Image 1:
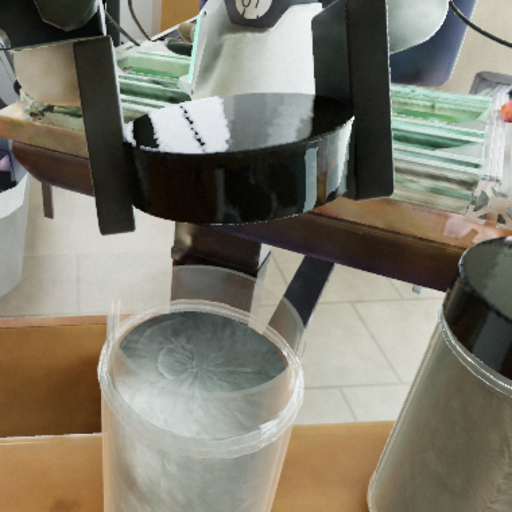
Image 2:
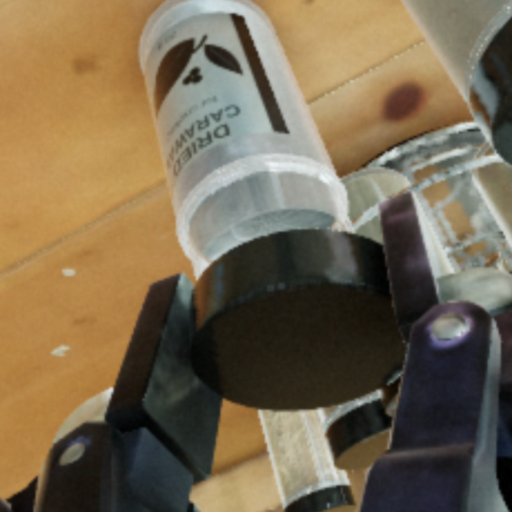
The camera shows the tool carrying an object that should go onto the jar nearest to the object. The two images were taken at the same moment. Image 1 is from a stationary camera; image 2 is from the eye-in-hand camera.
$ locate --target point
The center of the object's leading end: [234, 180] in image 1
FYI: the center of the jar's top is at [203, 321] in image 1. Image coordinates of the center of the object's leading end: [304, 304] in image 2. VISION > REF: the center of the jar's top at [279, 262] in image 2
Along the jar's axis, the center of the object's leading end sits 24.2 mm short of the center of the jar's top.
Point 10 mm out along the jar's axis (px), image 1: [208, 282]
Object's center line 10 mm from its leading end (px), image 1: [232, 131]
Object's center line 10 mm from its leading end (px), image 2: [309, 345]
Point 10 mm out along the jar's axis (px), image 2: [289, 294]
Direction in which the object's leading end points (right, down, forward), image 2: [-0.18, -0.77, 0.61]
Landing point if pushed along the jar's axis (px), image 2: [275, 217]
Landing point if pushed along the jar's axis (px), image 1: [222, 276]

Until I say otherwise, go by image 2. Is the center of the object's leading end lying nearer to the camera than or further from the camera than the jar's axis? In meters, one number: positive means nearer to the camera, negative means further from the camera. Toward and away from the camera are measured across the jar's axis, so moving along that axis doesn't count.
0.0166

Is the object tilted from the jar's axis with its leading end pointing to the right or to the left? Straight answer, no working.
Right

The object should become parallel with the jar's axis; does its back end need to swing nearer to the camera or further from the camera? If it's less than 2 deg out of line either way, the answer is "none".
Further

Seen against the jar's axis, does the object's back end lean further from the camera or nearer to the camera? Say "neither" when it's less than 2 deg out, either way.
Nearer

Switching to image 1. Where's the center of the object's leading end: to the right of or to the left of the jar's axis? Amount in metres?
0.0026 m right
